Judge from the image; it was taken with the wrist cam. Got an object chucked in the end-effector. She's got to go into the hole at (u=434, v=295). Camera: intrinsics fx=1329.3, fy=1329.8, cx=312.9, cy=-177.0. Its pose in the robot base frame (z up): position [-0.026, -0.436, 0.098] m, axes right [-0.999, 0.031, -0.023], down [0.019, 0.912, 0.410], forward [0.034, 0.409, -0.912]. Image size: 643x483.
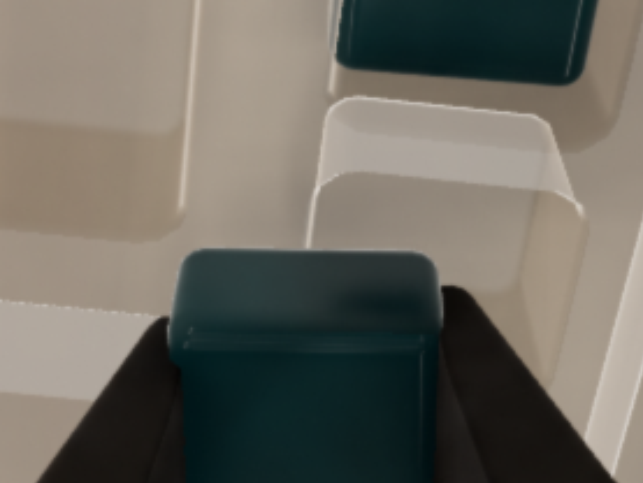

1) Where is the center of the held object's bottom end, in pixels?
(310, 336)
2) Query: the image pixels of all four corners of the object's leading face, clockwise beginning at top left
(180, 236), (437, 239), (431, 429), (192, 425)
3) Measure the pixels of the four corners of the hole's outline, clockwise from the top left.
(316, 170), (594, 199), (541, 410), (286, 384)
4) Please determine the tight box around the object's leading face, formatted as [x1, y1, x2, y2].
[180, 236, 437, 429]
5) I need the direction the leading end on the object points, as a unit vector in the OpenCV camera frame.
[0.03, -0.40, 0.92]
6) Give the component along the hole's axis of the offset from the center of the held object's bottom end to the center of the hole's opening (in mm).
3.0
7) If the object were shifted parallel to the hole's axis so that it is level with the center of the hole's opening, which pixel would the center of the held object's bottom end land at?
(311, 308)
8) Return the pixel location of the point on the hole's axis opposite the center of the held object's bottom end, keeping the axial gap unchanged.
(436, 323)
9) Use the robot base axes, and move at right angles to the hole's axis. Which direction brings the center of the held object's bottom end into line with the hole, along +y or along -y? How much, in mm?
1.3 mm -y
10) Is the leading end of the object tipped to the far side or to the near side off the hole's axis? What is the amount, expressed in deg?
1 degree to the far side
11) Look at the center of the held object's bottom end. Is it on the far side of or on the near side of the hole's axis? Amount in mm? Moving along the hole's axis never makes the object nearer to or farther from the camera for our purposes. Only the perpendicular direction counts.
1.3 mm to the far side
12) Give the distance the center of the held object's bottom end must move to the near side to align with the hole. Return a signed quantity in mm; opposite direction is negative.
1.3
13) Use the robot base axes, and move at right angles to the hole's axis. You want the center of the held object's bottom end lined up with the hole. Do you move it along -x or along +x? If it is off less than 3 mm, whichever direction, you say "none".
-x
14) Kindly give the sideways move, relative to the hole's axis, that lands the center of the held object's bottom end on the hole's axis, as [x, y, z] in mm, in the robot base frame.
[-10.3, -1.3, 0.0]
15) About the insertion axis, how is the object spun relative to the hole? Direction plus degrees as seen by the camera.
CCW 7°
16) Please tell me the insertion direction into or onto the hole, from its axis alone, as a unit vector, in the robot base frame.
[0.00, 0.00, -1.00]
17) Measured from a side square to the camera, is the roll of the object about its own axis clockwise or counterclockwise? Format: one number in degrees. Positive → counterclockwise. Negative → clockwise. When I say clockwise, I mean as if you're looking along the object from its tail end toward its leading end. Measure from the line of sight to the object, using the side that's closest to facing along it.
2
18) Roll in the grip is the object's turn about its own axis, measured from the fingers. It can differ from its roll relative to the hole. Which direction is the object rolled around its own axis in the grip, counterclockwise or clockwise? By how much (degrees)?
1 degree counterclockwise
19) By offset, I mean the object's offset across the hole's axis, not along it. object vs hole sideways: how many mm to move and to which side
10.3 mm, right
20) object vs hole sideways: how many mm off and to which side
10.3 mm, left
